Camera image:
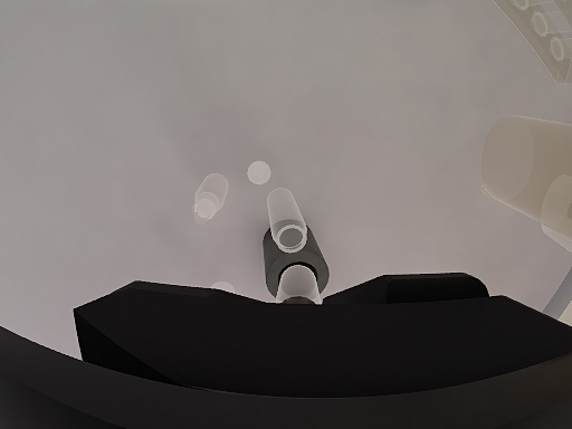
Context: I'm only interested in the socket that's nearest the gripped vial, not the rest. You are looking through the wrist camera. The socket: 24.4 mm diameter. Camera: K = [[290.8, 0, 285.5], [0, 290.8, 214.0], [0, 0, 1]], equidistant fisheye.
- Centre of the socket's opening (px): (298, 279)
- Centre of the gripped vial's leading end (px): (298, 281)
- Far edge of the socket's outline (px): (302, 294)
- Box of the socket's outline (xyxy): [277, 261, 317, 295]
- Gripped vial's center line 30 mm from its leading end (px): (298, 297)
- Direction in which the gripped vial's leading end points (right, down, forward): [0.04, -0.03, 1.00]
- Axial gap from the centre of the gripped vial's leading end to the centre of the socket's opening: 3.5 mm
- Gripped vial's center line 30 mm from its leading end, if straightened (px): (306, 314)
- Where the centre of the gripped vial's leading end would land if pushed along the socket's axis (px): (297, 278)
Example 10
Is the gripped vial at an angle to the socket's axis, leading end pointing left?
No
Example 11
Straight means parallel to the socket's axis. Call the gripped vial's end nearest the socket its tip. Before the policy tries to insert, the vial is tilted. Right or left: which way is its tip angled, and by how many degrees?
Right, 4 degrees
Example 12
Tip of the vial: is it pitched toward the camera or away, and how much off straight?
Away, 20°
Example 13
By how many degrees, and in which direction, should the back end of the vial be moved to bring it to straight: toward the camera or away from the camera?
20°, away from the camera
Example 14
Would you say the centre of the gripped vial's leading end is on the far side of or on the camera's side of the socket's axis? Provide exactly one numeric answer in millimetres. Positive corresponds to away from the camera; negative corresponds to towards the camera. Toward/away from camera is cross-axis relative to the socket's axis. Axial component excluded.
-0.5
